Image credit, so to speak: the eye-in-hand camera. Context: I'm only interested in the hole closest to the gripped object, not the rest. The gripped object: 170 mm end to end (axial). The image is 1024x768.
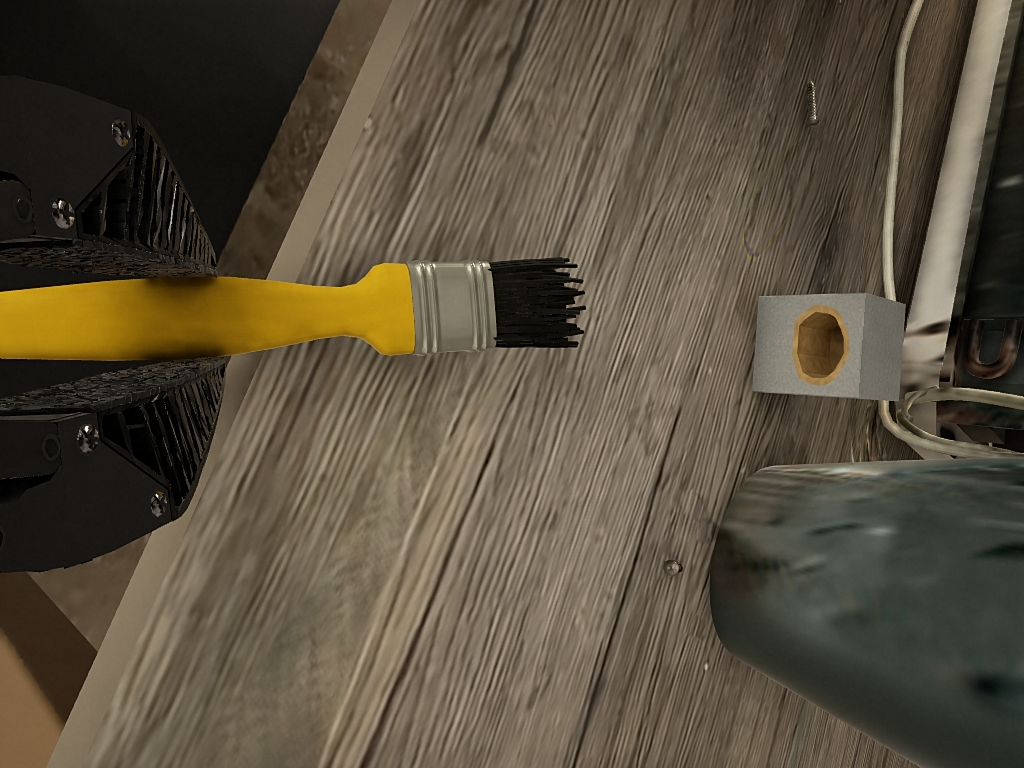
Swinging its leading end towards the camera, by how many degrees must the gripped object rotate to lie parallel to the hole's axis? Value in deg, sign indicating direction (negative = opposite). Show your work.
If it were straight, the gripped object would be seen about 43° from end-on
It's seen about 54° from end-on
Its rear end leans 54 - 43 = 11° away from the camera, so its leading end points towards the camera
So: -11
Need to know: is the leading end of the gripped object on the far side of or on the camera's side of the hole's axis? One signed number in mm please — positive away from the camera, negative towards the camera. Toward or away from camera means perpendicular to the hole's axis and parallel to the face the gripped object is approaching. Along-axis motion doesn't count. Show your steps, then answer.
Leading end at [571, 301], hole at [820, 344]
Gap along the axis ≈ 172.9 mm
Pushed straight in, it lands at [820, 343]
Its miss has a component of 0.5 px away from the camera
Scale that way ≈ 2.04 px/mm
Offset = 0.5 / 2.04 = 0.2 mm
So: 0.2
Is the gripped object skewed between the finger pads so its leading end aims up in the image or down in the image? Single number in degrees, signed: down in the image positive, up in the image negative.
1
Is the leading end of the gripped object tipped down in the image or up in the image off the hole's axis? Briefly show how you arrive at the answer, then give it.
Leading end at [571, 301]
50 mm back along its center line: [429, 307]
If it were straight, that would be at [448, 281]
The difference has a component of 29.9 px down in the image
At about 3.57 px/mm, that's 29.9 / 3.57 = 8.4 mm
Its rear end leans asin(8.4 / 50) = 10° that way, so its leading end points up in the image
So: up
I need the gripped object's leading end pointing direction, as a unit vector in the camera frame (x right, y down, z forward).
[0.85, -0.09, 0.51]
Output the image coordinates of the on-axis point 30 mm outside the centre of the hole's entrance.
[789, 339]
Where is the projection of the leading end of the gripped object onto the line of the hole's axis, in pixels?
[572, 303]
